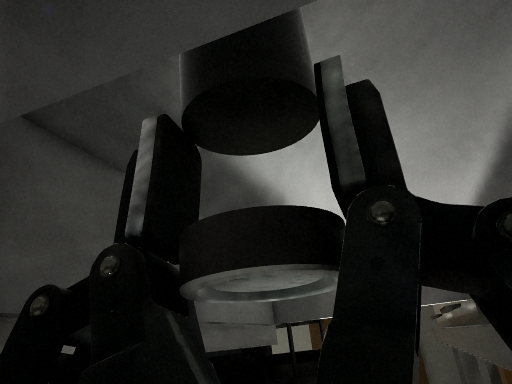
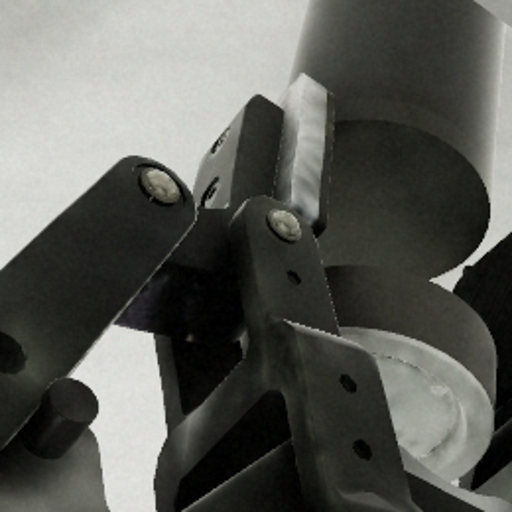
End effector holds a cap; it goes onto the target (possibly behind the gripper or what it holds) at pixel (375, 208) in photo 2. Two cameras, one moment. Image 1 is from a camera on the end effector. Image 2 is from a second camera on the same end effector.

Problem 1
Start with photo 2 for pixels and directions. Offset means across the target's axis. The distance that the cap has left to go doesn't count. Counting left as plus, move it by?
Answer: 2.1 mm
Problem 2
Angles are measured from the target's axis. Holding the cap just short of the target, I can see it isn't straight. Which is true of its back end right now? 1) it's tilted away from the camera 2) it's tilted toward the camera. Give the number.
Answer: 2
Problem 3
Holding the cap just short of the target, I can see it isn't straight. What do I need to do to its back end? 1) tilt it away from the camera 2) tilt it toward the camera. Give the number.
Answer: 1
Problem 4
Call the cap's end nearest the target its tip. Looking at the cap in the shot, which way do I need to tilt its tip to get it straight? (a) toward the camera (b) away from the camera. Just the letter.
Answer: a
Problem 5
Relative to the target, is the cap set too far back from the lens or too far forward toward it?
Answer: Too far forward toward the lens, 2.6 mm.
